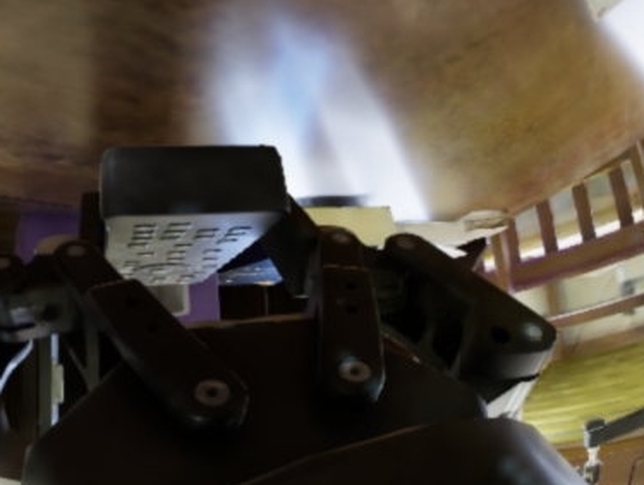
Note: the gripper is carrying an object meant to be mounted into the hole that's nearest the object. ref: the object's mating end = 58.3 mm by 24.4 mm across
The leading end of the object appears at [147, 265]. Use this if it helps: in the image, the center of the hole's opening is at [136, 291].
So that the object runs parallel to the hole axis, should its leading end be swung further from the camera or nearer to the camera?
nearer

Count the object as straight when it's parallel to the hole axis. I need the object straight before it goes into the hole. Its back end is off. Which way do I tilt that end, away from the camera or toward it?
Away from the camera.

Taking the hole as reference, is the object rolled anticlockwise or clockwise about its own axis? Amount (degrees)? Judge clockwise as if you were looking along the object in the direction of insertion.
0 deg

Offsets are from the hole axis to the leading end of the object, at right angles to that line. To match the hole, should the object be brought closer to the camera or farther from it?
Farther

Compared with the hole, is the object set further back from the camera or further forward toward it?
Further forward

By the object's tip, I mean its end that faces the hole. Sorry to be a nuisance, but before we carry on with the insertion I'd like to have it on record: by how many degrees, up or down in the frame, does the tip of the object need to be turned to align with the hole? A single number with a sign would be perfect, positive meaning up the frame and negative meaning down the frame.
+7°

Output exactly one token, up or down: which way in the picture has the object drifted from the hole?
up

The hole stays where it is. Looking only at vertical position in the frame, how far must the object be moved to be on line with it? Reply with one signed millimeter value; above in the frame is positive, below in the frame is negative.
-12.4 mm
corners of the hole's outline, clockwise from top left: [87, 267], [181, 268], [183, 312], [87, 314]
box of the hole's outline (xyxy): [87, 267, 183, 314]
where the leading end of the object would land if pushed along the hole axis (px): [126, 274]
